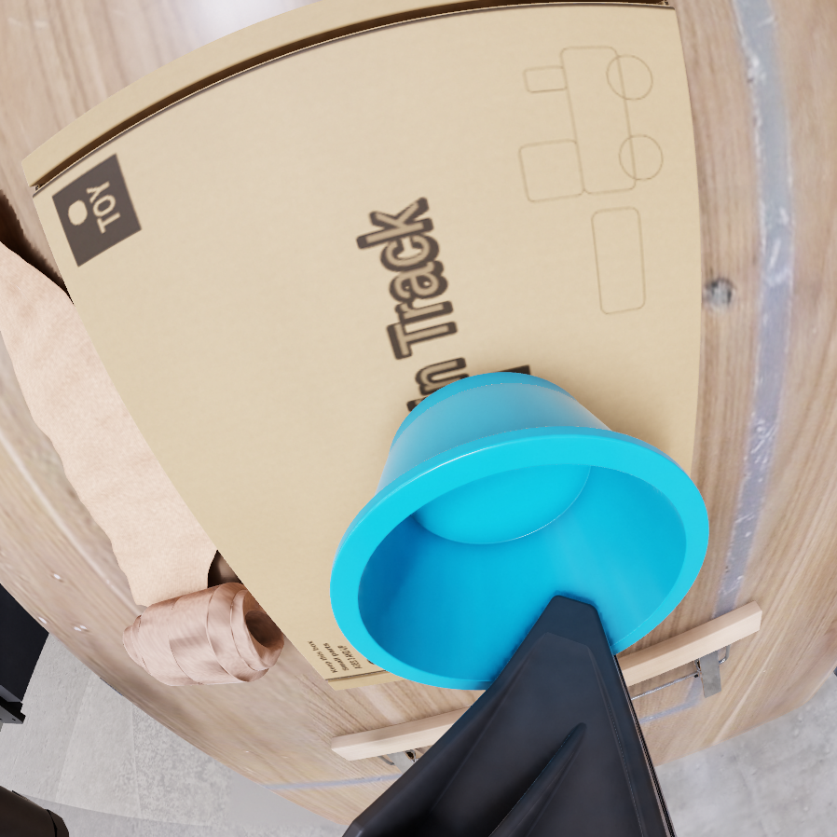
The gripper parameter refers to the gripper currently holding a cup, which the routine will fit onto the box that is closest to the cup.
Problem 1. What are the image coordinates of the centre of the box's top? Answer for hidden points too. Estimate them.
(433, 450)

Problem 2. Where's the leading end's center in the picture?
(494, 467)

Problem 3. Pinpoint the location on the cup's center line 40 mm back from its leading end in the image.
(527, 590)

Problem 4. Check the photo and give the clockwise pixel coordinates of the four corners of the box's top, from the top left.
(28, 194), (676, 4), (672, 601), (325, 681)

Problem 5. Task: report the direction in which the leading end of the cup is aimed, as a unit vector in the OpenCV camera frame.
[-0.14, -0.62, 0.78]

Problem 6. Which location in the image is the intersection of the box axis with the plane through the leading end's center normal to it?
(434, 453)

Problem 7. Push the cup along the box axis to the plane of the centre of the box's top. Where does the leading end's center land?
(493, 465)

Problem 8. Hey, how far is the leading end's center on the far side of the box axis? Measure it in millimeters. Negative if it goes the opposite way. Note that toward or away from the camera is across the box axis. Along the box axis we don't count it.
8.2

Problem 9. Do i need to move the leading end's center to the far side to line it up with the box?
No

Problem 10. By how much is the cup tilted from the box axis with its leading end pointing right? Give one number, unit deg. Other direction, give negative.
0.3

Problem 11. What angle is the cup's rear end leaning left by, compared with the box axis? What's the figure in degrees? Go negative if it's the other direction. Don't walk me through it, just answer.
0.3

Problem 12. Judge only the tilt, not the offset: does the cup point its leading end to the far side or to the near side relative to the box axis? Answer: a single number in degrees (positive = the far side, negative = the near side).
-1.0

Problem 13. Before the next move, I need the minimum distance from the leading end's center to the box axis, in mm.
16.2 mm
